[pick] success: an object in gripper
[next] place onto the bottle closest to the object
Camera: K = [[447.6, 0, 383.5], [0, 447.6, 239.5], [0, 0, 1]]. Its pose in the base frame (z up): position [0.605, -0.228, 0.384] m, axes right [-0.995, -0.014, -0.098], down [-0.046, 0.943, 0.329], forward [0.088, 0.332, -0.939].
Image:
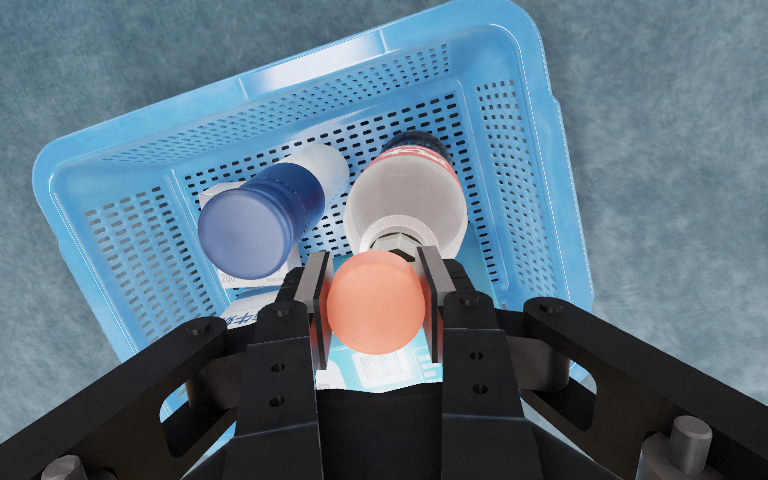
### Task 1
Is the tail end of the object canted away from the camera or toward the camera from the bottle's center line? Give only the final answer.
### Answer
Toward
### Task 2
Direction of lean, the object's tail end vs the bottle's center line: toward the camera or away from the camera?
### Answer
Toward
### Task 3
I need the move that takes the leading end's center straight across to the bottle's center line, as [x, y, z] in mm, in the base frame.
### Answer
[-4.9, 0.5, 0.0]
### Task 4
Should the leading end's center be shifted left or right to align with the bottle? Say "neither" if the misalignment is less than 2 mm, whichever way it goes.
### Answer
Right
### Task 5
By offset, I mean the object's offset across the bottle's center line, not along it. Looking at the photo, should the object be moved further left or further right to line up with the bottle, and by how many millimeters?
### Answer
Further right, 4.9 mm
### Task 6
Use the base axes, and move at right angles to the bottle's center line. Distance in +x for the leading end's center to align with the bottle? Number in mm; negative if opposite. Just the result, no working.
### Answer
-4.9
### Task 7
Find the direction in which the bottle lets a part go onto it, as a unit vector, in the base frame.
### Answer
[0.00, 0.00, -1.00]
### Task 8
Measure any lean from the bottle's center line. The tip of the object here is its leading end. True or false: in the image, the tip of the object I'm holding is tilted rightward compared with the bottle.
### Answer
False
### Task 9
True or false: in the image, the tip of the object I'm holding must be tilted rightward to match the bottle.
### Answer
True
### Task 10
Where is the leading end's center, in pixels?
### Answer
(376, 291)
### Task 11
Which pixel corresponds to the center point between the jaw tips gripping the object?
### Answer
(375, 282)
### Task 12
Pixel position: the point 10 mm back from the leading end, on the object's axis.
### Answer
(375, 303)
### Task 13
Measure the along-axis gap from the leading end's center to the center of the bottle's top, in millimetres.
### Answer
14.4
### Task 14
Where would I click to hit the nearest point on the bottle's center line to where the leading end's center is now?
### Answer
(390, 293)
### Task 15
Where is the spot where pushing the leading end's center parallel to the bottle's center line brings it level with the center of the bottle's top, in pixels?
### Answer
(380, 274)
